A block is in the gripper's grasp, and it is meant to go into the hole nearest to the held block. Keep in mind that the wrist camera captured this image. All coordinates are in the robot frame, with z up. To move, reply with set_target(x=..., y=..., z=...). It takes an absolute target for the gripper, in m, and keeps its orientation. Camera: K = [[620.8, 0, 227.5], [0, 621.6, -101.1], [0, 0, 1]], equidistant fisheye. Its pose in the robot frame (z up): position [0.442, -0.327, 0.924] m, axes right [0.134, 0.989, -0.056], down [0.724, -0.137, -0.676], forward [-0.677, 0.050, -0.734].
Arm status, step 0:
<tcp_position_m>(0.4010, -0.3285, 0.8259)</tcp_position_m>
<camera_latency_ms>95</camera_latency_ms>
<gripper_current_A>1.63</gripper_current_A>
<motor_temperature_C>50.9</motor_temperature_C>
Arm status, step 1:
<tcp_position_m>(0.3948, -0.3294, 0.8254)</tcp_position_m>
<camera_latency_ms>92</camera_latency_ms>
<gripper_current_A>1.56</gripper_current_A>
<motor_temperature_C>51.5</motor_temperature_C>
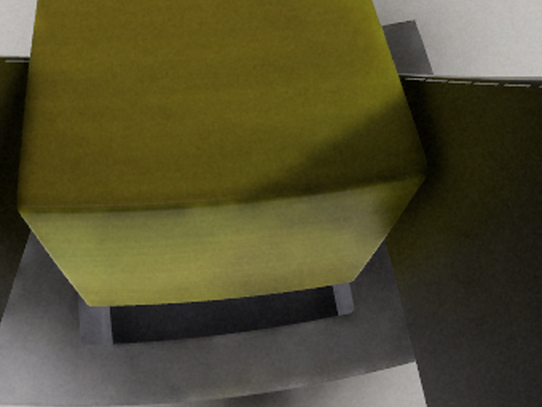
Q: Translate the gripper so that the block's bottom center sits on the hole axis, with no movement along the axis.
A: set_target(x=0.3979, y=-0.3324, z=0.8254)
